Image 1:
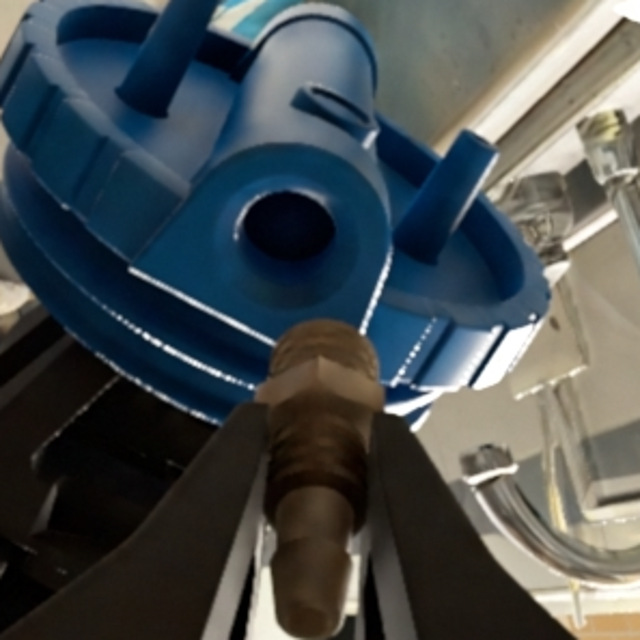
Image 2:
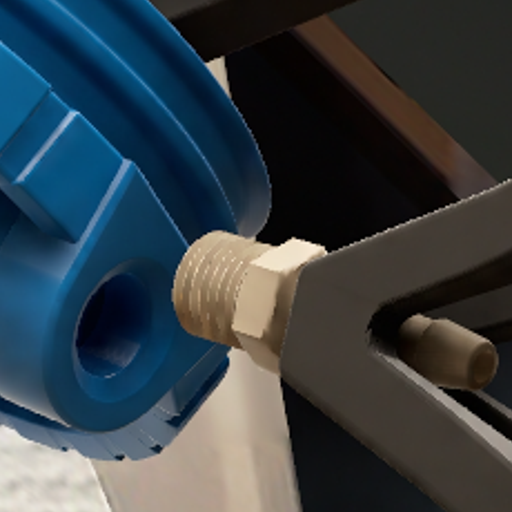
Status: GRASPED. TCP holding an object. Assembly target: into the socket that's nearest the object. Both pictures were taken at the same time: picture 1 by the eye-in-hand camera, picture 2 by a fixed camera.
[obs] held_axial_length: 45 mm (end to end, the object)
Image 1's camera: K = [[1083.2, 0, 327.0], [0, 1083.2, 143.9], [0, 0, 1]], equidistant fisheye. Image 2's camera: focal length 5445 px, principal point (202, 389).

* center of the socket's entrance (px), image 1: (285, 244)
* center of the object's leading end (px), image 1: (324, 363)
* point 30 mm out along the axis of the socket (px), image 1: (269, 349)
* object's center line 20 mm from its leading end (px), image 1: (318, 460)
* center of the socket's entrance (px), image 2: (125, 330)
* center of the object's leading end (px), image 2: (205, 282)
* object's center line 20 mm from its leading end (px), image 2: (327, 319)
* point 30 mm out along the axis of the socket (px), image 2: (298, 401)
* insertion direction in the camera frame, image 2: [-0.72, -0.30, 0.63]
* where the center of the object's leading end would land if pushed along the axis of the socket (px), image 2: (122, 249)
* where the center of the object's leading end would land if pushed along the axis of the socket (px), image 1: (327, 311)
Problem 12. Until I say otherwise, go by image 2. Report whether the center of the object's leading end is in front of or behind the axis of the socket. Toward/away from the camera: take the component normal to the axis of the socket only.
in front
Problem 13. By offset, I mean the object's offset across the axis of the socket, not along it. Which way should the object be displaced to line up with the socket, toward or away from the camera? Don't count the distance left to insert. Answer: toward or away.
away
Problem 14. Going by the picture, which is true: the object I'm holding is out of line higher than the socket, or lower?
higher
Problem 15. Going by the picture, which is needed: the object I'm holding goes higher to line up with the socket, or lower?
lower
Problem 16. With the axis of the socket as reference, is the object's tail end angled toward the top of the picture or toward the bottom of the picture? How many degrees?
4 degrees up
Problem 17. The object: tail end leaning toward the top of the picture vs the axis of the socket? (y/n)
yes
